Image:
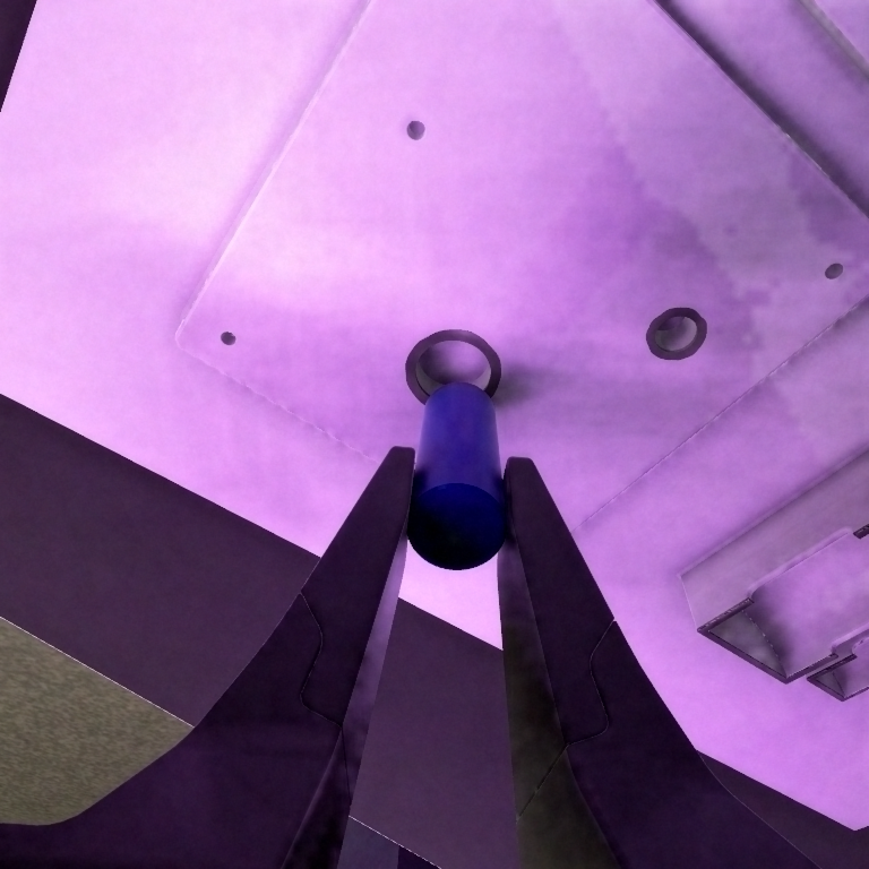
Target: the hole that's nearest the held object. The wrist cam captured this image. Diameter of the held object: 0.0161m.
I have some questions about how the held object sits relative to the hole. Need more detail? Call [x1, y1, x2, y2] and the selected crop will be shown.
[200, 260, 670, 730]
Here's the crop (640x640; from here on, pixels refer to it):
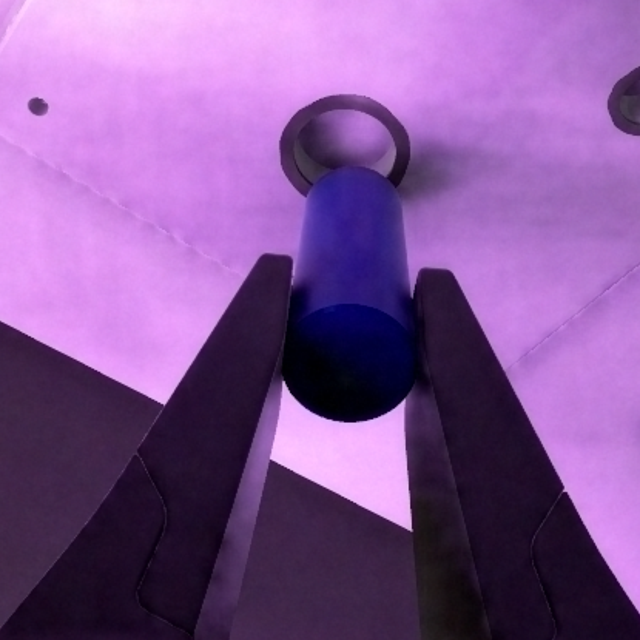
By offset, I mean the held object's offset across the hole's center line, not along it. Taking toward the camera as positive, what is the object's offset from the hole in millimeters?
-6 mm
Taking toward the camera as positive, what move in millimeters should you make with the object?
6 mm
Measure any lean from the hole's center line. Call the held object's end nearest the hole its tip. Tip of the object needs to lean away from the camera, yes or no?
No
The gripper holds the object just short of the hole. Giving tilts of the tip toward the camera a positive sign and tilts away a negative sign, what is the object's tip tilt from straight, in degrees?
-14.0°
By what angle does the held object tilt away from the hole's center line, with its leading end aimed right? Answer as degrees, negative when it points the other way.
0.1
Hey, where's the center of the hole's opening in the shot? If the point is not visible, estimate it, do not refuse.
(344, 154)
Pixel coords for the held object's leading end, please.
(353, 211)
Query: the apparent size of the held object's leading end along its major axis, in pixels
98 px
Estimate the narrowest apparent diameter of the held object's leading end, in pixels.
90 px
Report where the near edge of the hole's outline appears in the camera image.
(345, 108)
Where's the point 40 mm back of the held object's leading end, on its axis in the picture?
(350, 328)
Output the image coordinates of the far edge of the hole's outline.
(343, 197)
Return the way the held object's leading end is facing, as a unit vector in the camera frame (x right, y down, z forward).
[0.04, -0.39, 0.92]
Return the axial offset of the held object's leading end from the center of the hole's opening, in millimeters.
8 mm
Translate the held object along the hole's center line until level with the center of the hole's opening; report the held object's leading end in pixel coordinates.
(353, 185)
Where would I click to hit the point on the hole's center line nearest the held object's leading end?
(343, 179)
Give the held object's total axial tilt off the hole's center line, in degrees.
14.0 degrees
